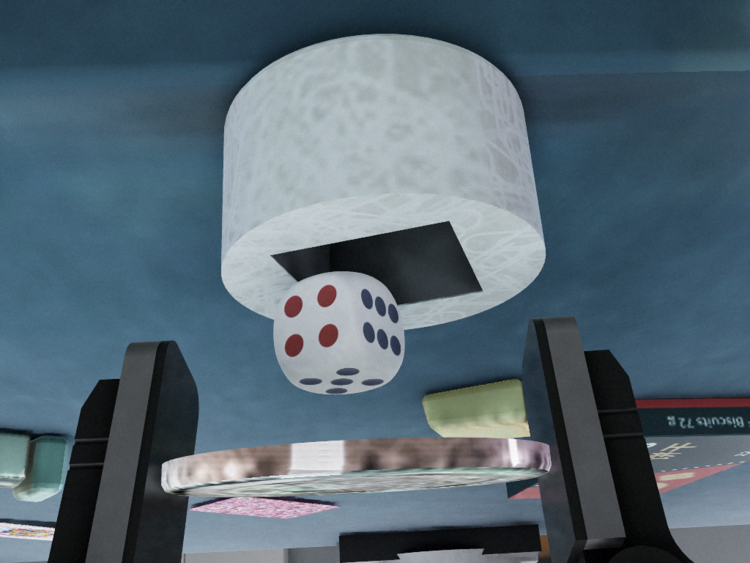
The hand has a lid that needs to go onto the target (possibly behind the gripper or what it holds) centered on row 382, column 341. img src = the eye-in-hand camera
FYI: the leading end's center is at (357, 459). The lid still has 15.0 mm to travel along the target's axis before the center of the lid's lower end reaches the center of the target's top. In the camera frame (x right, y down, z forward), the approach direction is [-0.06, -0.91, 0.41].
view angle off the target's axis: 73 deg
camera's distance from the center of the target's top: 14.4 cm
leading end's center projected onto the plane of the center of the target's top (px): (352, 369)
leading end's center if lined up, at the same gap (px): (345, 469)
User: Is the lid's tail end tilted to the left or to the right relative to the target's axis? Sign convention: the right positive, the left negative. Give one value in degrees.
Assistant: 0
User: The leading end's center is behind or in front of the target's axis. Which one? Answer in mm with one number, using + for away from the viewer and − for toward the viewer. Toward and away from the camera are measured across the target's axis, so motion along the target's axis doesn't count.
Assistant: -6.9
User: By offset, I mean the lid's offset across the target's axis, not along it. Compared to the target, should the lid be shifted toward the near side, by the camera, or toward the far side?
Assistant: Toward the far side, 6.9 mm.
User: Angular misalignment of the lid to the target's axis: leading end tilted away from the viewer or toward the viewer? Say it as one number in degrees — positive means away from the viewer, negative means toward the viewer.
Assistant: -7
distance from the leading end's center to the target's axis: 7.2 mm
